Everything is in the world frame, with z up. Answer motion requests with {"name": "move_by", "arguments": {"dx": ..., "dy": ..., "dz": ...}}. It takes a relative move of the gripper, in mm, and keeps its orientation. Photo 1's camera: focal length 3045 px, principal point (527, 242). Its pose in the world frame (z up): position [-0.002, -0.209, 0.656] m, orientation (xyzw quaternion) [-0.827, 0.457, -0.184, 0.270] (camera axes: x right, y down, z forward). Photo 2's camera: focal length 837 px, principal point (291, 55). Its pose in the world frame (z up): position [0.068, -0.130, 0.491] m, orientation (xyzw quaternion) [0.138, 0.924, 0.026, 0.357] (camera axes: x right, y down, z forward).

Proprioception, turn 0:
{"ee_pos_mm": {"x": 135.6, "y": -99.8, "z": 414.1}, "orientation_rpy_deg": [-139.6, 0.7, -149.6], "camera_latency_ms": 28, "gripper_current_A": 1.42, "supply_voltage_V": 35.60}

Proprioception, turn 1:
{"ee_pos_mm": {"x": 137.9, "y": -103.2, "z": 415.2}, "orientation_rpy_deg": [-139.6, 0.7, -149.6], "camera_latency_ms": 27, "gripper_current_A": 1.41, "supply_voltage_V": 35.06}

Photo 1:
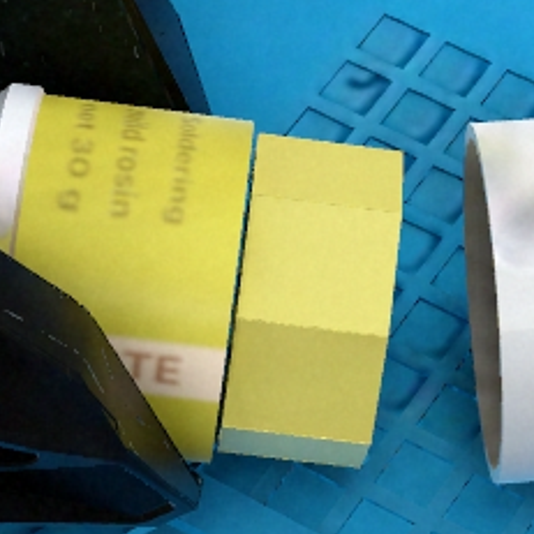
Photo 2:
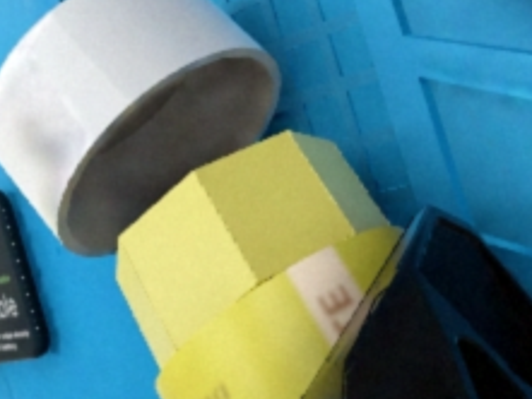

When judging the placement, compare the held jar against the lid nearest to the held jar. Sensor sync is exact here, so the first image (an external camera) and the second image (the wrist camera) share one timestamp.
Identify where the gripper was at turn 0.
{"x": 135.6, "y": -99.8, "z": 414.1}

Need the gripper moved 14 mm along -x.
{"name": "move_by", "arguments": {"dx": -14.0, "dy": 0.0, "dz": 0.0}}
